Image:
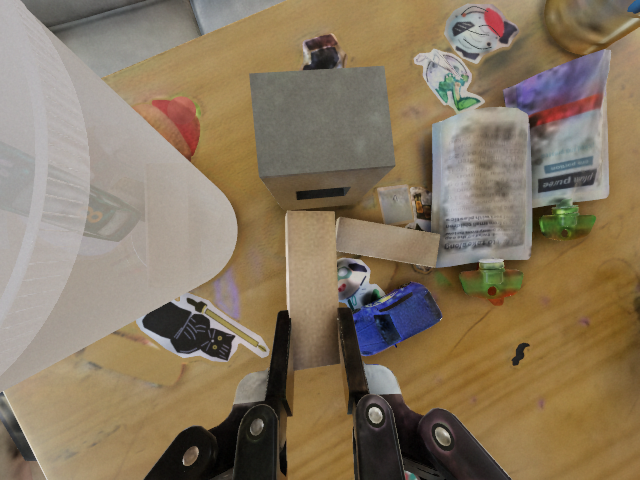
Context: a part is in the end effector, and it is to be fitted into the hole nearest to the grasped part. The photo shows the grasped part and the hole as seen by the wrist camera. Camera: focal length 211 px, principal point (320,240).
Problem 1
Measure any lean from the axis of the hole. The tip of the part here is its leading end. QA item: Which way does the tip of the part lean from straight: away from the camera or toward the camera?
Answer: The tip leans 4° away from the camera.

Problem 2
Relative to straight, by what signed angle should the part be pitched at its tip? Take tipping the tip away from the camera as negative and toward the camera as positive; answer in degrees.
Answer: +4°

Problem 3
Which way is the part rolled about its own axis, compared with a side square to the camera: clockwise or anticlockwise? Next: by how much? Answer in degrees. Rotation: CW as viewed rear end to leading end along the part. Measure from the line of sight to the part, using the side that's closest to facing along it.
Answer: Clockwise, 10°

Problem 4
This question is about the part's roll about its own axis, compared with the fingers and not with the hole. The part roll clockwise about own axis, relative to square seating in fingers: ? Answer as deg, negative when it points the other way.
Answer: 12

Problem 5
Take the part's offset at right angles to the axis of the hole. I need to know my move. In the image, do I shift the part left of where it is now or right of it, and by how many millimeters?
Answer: Right of it, 8.3 mm

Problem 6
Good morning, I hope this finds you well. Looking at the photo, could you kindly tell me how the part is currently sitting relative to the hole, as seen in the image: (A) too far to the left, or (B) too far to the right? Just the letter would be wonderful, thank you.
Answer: A

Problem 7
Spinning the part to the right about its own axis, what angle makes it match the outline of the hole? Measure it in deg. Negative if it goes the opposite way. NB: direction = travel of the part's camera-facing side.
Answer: -10

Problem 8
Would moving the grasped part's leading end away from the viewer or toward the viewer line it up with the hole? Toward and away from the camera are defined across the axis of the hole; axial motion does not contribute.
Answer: Away

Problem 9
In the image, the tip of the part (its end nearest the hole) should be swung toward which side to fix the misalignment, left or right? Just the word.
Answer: left

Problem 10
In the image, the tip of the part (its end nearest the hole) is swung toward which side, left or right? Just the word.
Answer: right
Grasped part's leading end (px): (309,213)
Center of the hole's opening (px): (322,193)
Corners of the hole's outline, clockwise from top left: (294,191), (351,186), (345,195), (296,200)
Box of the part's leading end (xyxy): [284, 210, 335, 216]
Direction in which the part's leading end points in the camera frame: [-0.04, -1.00, 0.09]
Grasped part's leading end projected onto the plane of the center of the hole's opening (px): (306,191)
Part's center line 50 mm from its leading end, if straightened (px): (318,307)
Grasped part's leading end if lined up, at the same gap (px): (324,214)
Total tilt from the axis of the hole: 5°
